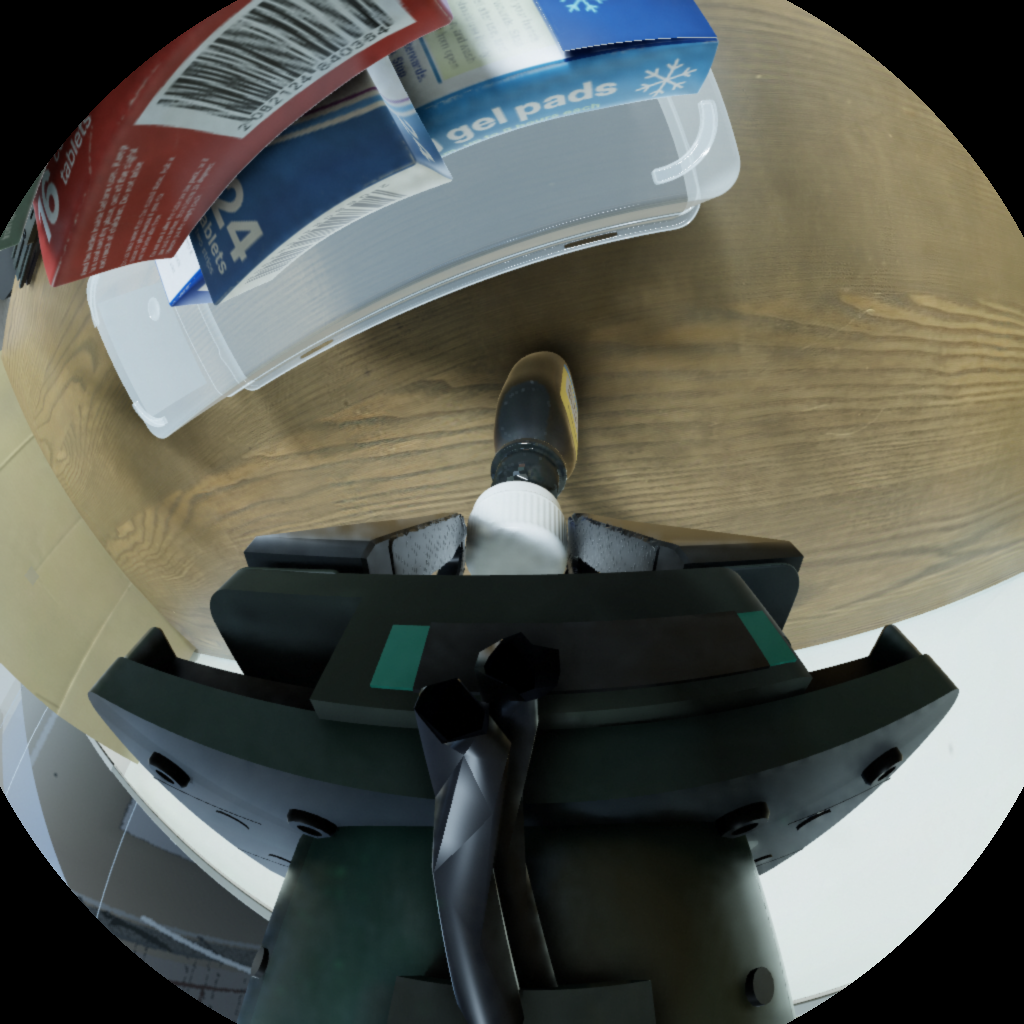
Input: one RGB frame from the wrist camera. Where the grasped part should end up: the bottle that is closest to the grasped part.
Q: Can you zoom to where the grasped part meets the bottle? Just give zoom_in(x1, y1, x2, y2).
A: zoom_in(400, 400, 580, 580)
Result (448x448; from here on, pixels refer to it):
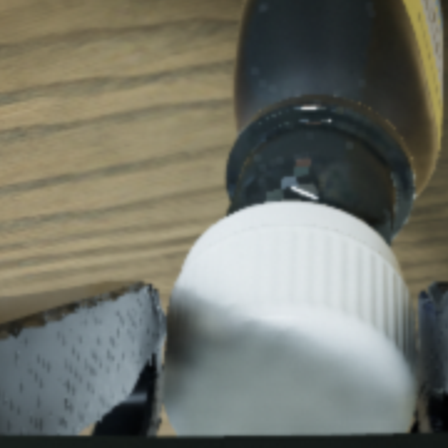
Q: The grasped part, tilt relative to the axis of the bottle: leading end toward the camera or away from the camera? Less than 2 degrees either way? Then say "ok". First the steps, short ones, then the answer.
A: If it were straight, the grasped part would be seen about 40° from end-on
It's seen about 39° from end-on
Its tail end leans 40 - 39 = 1° toward the camera, so its leading end points away from the camera
So: ok
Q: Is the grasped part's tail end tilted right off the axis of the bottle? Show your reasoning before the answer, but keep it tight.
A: Leading end at (291, 291)
20 mm back along its center line: (288, 402)
If it were straight, that would be at (265, 401)
The difference has a component of 22.6 px right
At about 8.76 px/mm, that's 22.6 / 8.76 = 2.6 mm
Its tail end leans asin(2.6 / 20) = 7° that way, so its leading end points left
So: yes
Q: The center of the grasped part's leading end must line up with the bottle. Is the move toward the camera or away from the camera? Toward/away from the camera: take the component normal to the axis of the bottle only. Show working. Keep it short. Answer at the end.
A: Leading end at (291, 291), bottle at (305, 245)
Gap along the axis ≈ 13.4 mm
Pushed straight on, it lands at (305, 231)
Its miss has a component of 13.7 px toward the camera
Scale that way ≈ 5.7 px/mm
Offset = 13.7 / 5.7 = 2.4 mm
So: away
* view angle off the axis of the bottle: 37 degrees
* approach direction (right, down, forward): [0.16, -0.62, 0.77]
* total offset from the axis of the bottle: 2.4 mm
